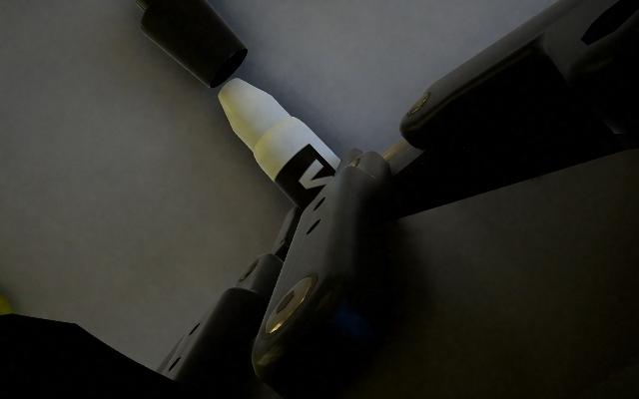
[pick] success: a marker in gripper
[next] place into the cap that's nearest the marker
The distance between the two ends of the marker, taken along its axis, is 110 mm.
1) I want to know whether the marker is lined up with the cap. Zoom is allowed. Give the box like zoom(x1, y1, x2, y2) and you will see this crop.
zoom(130, 40, 320, 230)
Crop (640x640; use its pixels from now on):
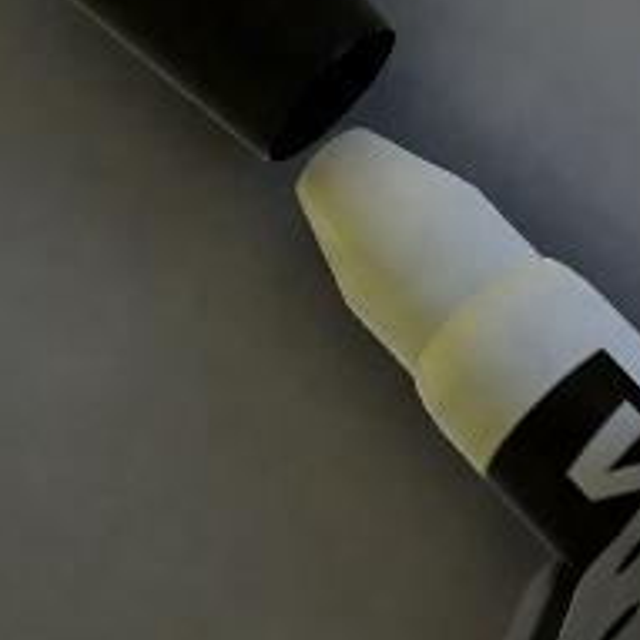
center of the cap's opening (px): (329, 93)
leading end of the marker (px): (333, 163)
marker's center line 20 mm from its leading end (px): (493, 334)
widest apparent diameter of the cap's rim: 177 px
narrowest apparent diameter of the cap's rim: 46 px
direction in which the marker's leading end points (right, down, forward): [-0.68, -0.73, 0.12]
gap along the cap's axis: 3.8 mm
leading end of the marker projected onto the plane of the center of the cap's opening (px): (300, 131)
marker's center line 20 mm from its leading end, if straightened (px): (505, 332)
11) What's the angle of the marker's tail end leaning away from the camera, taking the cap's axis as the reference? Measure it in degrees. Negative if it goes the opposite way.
-10
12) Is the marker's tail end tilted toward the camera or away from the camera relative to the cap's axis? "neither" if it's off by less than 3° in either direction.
toward
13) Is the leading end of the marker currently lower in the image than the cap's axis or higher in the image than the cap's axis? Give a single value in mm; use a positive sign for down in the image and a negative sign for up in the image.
4.0
